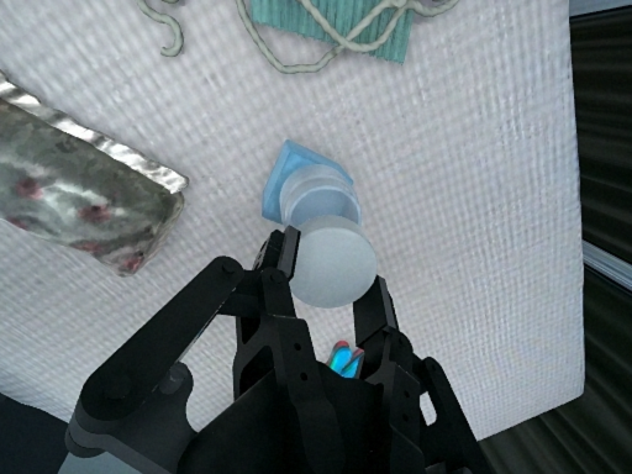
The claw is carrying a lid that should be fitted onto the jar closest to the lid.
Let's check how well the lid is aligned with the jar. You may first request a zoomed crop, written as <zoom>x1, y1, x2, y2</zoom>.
<zoom>210, 160, 400, 350</zoom>
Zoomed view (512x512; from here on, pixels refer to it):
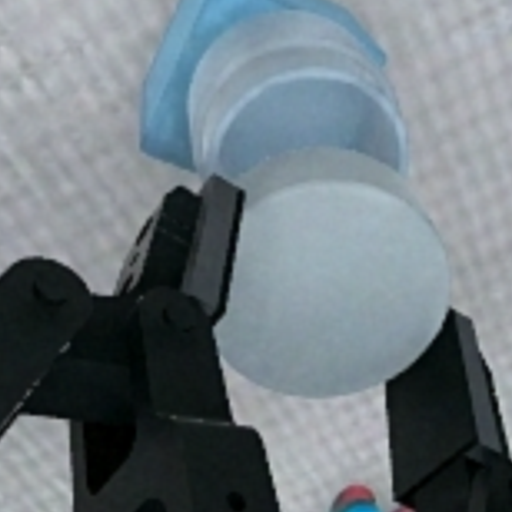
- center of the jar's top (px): (310, 168)
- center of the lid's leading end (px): (316, 253)
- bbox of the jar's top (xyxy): [206, 68, 410, 256]
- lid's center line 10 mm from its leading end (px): (321, 277)
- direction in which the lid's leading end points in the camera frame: [-0.07, -0.43, 0.90]
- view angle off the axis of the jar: 27 degrees
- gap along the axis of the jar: 9.8 mm
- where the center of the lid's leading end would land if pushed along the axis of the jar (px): (309, 231)

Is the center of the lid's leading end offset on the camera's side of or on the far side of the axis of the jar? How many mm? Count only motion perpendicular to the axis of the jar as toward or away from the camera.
15.1 mm to the far side

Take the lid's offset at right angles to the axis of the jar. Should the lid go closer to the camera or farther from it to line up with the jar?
Closer

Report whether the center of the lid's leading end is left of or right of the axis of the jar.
left

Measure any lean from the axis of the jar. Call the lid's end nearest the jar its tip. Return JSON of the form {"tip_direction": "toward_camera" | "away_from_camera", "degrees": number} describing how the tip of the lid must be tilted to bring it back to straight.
{"tip_direction": "toward_camera", "degrees": 3}

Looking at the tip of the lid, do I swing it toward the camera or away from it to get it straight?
Toward
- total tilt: 5 degrees
